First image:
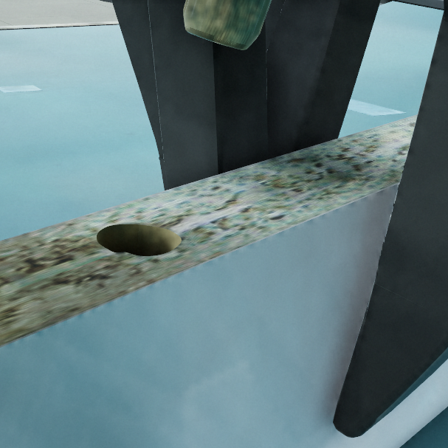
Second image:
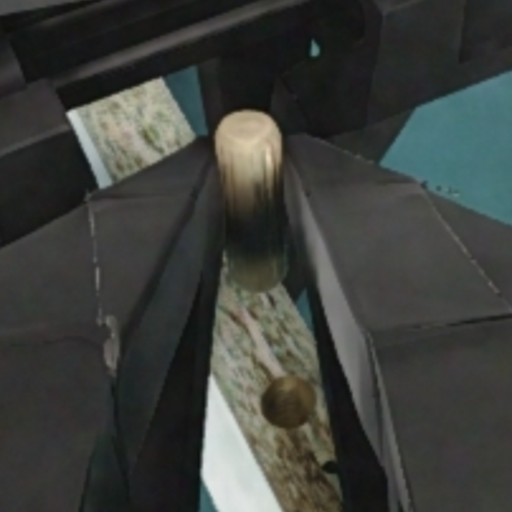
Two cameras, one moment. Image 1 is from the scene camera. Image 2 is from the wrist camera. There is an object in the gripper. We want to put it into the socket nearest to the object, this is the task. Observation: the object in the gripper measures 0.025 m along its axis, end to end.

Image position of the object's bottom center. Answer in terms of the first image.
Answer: [215, 42]
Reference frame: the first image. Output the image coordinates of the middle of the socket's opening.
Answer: [139, 239]
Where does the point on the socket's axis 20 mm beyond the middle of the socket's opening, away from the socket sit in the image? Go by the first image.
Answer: [153, 31]
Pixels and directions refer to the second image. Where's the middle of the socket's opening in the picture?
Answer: [288, 401]
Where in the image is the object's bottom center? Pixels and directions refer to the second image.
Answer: [258, 279]
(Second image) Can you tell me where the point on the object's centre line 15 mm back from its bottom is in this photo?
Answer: [251, 187]
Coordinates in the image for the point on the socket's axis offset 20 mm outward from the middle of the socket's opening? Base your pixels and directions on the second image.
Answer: [285, 322]
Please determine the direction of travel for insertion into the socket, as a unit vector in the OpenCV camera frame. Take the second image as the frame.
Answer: [0.03, 0.64, 0.77]
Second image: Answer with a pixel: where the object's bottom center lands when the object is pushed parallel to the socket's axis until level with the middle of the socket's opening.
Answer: [263, 353]
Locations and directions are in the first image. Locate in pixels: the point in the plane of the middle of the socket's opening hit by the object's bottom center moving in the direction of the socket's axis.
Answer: [197, 219]
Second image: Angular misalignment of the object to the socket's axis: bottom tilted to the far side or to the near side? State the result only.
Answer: near side
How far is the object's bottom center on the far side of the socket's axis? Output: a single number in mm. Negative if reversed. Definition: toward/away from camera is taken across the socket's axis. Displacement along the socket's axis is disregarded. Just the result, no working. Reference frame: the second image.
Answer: 7.9
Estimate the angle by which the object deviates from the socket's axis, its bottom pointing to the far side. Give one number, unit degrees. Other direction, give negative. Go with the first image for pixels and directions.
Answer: -7
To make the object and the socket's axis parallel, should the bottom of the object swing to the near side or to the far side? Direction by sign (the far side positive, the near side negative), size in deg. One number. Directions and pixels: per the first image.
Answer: 7
